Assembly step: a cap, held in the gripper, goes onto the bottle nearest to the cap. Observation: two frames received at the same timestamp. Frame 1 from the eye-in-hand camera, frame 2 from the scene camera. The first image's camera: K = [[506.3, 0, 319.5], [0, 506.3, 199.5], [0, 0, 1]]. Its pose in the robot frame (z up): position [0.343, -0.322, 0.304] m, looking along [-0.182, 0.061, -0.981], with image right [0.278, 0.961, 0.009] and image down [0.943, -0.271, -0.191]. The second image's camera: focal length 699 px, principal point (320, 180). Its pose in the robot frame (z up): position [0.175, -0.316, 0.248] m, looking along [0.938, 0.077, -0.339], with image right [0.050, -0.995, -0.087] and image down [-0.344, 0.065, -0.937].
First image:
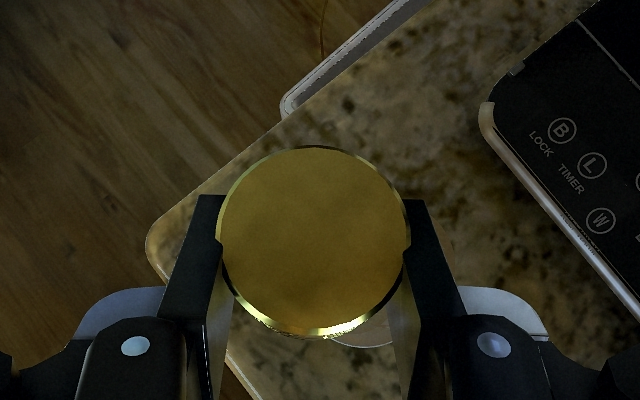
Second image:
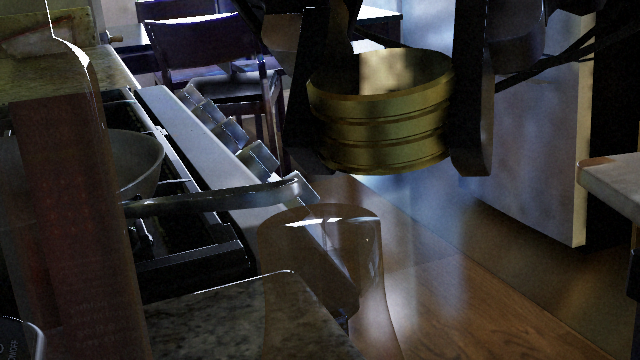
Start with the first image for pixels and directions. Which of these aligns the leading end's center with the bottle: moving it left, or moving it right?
Right
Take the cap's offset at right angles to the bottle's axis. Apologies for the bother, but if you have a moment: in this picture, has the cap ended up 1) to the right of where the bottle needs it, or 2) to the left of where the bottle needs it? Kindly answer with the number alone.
2
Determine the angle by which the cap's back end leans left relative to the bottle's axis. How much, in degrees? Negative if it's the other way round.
-1
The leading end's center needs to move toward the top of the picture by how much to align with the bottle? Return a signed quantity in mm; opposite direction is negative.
-0.1
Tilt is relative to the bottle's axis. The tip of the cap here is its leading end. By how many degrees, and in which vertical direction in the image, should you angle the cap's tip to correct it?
7° up
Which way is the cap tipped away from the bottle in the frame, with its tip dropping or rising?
dropping
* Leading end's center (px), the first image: (312, 255)
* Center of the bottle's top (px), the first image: (391, 263)
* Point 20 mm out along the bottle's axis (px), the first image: (405, 256)
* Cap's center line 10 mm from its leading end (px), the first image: (312, 244)
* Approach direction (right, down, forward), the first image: [-0.01, 0.19, 0.98]
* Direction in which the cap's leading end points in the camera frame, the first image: [-0.03, 0.31, 0.95]
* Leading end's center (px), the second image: (389, 143)
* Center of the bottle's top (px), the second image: (318, 226)
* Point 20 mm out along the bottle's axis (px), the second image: (311, 153)
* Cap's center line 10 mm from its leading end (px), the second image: (384, 104)
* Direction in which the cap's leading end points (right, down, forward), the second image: [0.15, 0.89, 0.44]
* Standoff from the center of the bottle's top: 22.8 mm
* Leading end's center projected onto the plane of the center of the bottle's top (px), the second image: (393, 231)
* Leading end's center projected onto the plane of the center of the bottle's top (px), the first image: (312, 262)
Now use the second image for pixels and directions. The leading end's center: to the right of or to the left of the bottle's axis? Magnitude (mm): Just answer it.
19.0 mm right
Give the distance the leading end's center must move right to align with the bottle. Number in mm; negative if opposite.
-19.0
